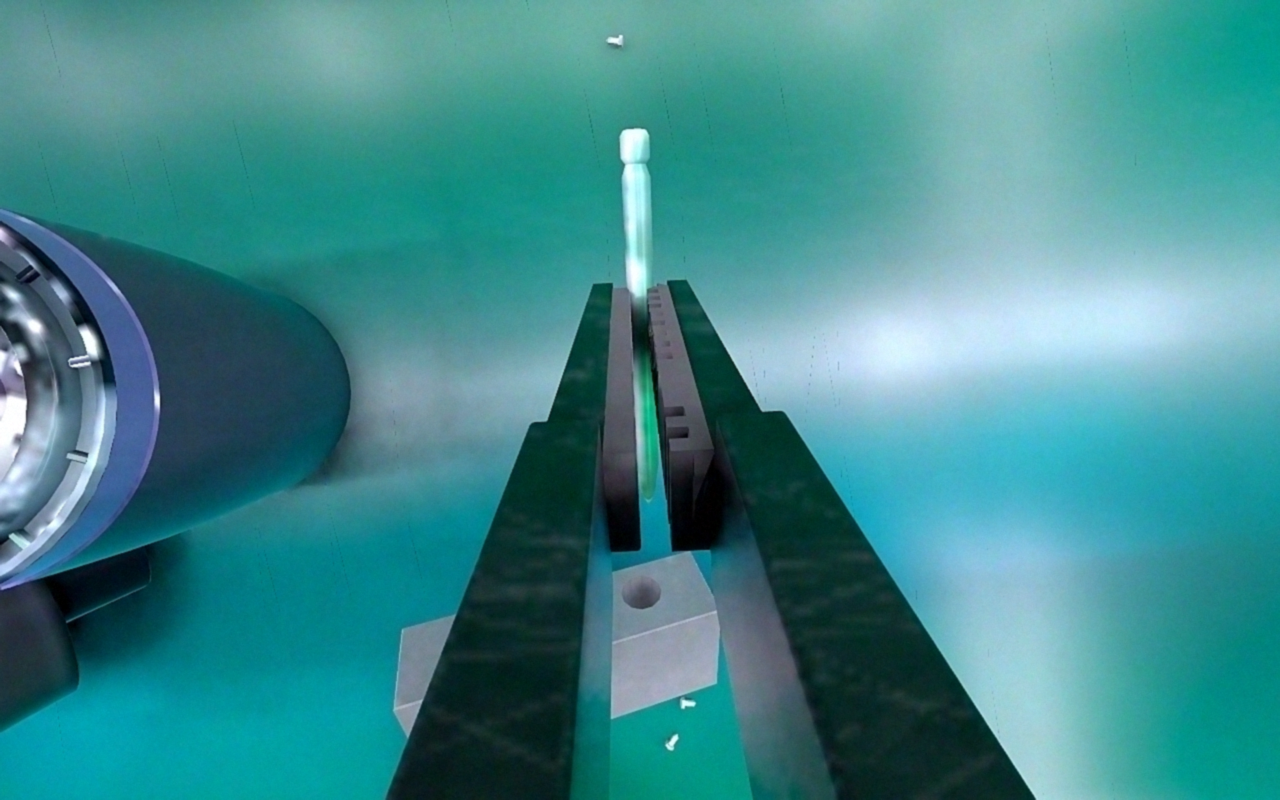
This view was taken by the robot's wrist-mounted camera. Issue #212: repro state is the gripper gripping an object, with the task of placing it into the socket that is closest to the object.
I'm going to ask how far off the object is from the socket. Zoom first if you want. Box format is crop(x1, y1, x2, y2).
crop(480, 390, 850, 760)
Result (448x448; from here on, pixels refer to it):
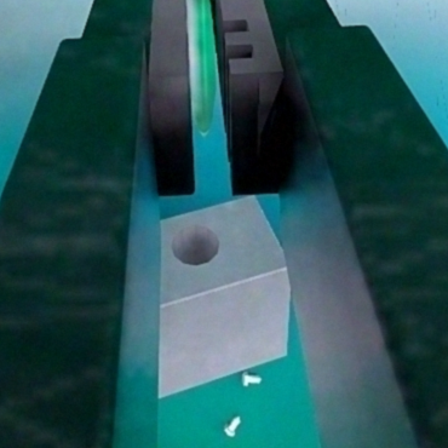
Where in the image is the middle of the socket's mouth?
[195, 244]
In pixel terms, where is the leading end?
[204, 138]
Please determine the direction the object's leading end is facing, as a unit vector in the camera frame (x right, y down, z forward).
[0.04, 0.94, 0.35]
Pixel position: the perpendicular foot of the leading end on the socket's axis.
[188, 136]
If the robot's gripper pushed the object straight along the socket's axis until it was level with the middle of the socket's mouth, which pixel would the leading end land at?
[209, 246]
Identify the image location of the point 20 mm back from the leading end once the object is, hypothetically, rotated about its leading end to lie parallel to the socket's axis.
[200, 42]
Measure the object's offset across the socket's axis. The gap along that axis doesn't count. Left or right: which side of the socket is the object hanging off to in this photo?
right
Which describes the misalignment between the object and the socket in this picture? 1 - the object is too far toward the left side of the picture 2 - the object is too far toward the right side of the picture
2
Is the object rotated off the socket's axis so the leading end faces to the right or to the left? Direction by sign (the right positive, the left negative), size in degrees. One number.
-0.4
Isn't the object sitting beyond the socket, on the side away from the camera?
No
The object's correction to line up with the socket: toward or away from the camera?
Away
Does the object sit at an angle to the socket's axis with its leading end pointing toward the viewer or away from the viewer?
Toward
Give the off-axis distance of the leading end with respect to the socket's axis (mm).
2.8 mm
